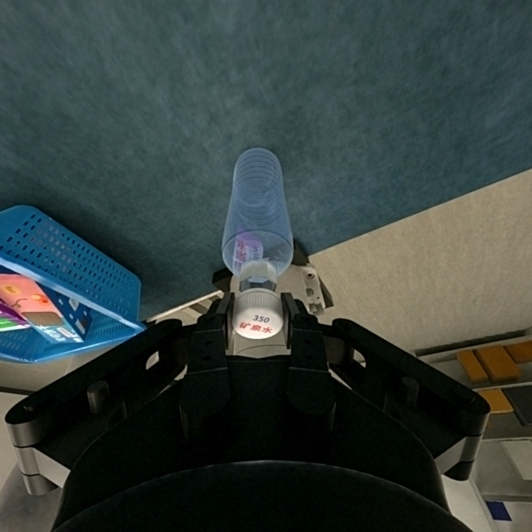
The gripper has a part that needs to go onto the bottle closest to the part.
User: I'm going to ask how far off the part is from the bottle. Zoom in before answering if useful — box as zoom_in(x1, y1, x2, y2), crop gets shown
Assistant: zoom_in(190, 250, 290, 350)
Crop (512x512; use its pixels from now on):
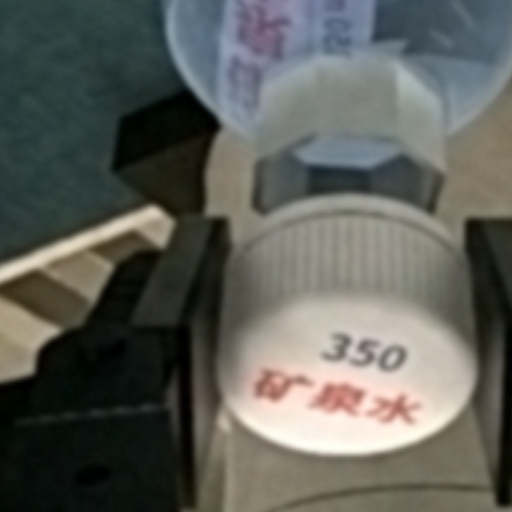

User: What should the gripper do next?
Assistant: Tilt the part's rear end 10.3° away from the camera, pivoting on its leading end. Move the part 6.6 mm toward the camera. Then slide it straight on.
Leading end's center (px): [347, 280]
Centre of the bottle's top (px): [347, 191]
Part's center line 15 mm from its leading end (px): [347, 371]
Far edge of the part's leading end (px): [347, 356]
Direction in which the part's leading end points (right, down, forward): [-0.03, -0.62, 0.78]

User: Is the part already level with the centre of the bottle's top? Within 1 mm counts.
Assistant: No
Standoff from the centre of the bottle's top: 10.0 mm
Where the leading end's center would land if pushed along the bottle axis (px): [347, 219]
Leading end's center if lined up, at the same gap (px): [346, 253]
